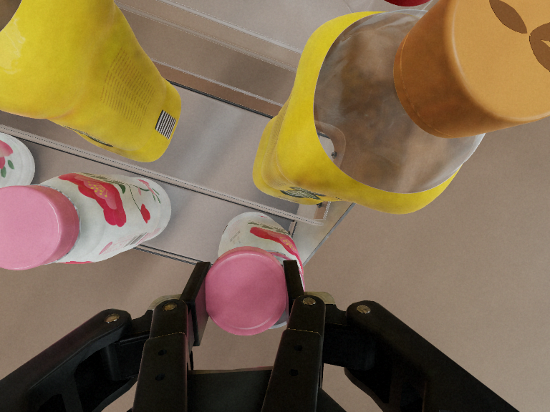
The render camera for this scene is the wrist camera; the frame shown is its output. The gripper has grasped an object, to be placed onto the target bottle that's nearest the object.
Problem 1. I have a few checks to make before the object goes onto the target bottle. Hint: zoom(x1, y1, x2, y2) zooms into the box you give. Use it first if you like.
zoom(140, 190, 340, 390)
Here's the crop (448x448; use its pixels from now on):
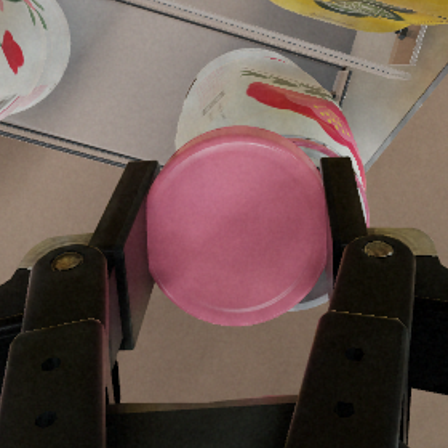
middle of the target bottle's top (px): (293, 237)
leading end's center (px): (239, 216)
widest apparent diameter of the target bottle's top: 154 px
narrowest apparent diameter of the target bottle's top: 146 px
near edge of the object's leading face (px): (218, 127)
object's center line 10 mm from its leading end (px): (237, 229)
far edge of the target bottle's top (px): (311, 309)
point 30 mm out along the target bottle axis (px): (311, 288)
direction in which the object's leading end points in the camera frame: [-0.03, -0.01, 1.00]
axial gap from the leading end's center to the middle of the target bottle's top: 4 mm
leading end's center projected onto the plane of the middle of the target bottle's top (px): (239, 211)

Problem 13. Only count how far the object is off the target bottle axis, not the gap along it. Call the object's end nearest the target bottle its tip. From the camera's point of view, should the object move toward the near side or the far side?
Toward the far side.

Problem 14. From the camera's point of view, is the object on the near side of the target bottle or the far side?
The near side.

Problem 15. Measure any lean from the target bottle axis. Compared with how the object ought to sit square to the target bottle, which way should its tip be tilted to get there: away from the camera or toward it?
Toward it

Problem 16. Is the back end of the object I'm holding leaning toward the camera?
Yes.

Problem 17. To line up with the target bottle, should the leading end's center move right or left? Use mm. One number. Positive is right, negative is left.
+11

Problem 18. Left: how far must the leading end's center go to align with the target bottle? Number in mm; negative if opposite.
-11

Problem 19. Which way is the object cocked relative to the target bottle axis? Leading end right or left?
right
